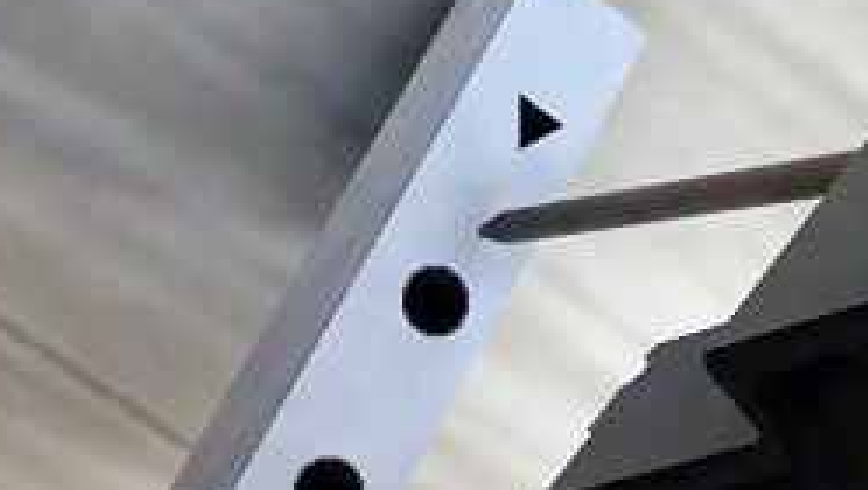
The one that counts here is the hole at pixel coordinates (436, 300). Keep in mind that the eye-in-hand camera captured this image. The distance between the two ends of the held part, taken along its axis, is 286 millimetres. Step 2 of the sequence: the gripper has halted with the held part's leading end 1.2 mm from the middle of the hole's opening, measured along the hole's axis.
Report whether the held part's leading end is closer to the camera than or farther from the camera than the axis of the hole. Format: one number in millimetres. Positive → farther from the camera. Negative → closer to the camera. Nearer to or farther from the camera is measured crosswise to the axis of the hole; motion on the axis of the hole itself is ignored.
9.0

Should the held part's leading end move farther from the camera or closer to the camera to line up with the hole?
closer

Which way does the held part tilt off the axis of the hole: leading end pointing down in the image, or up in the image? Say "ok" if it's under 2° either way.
up

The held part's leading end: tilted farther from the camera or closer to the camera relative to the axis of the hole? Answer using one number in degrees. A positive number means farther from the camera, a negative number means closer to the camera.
3

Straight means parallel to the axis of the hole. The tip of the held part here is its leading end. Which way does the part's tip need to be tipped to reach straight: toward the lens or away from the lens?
Toward the lens, by 3°.

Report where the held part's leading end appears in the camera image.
(481, 231)

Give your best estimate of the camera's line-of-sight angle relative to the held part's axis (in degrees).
25

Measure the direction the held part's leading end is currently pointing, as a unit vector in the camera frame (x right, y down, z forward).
[-0.63, 0.09, 0.77]

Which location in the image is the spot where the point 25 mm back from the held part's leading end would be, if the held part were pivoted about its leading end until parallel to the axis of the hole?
(568, 207)

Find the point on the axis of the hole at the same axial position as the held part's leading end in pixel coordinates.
(440, 299)

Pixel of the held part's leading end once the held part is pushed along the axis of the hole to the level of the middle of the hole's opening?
(477, 232)

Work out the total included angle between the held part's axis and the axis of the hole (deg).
4
